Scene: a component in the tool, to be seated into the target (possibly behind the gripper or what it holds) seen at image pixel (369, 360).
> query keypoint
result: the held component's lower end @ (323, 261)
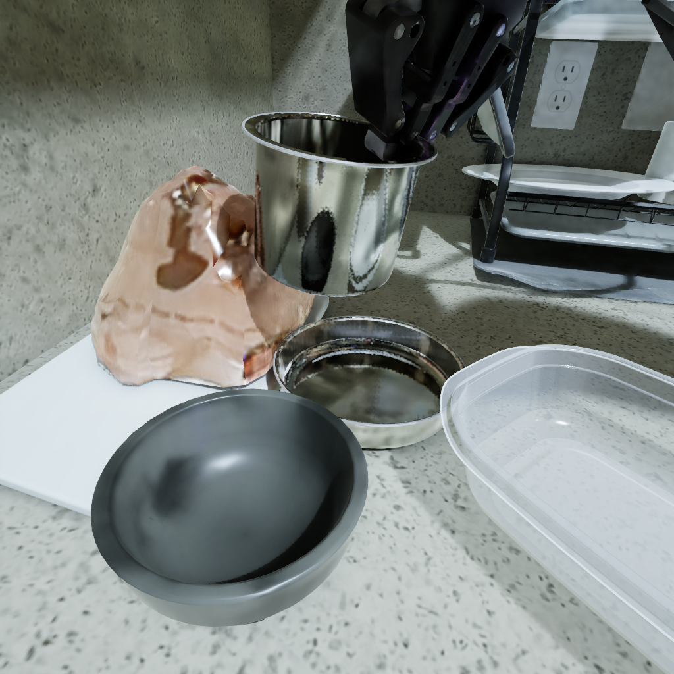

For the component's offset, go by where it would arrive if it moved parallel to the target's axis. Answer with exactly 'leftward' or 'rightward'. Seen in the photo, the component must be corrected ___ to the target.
rightward

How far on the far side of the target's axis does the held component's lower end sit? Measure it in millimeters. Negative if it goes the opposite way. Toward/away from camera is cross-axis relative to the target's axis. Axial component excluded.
4.3

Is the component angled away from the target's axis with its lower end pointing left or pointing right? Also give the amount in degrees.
6 degrees left

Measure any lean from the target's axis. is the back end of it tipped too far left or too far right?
right

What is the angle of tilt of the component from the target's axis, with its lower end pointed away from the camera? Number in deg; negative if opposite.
6

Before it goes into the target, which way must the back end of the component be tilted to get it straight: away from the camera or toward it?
The back end must be tilted 6° away from the camera.

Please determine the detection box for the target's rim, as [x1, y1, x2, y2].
[277, 317, 463, 422]

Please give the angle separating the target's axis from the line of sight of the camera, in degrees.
57

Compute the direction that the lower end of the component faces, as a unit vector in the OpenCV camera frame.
[-0.15, 0.79, 0.60]

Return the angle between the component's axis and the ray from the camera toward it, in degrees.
63

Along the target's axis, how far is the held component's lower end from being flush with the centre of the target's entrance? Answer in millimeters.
69.4 mm

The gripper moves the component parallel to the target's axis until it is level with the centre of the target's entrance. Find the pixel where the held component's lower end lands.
(321, 353)

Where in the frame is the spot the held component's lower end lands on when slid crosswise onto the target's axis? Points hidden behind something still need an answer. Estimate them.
(379, 267)
